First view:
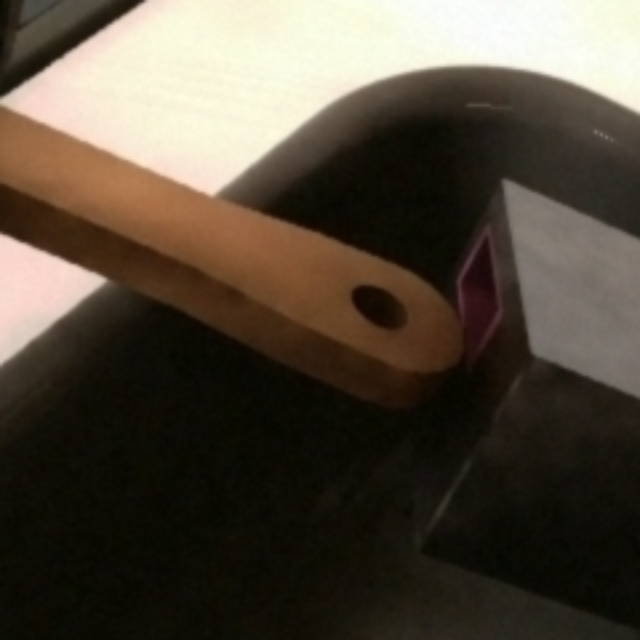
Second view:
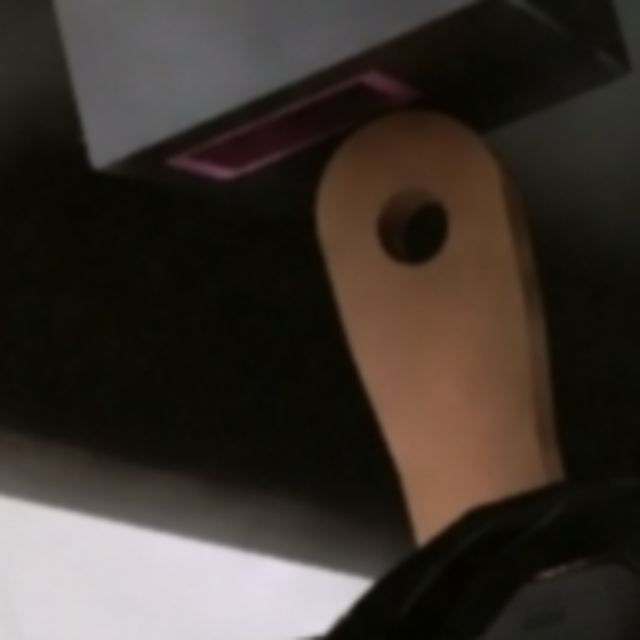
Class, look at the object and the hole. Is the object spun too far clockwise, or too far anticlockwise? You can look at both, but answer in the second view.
clockwise
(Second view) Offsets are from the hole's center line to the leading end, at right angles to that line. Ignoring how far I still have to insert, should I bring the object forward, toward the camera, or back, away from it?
I should bring it forward.
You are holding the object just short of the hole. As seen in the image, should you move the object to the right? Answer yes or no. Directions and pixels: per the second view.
No
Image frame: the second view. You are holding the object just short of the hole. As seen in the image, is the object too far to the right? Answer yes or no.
Yes
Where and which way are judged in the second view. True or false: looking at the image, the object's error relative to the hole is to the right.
True
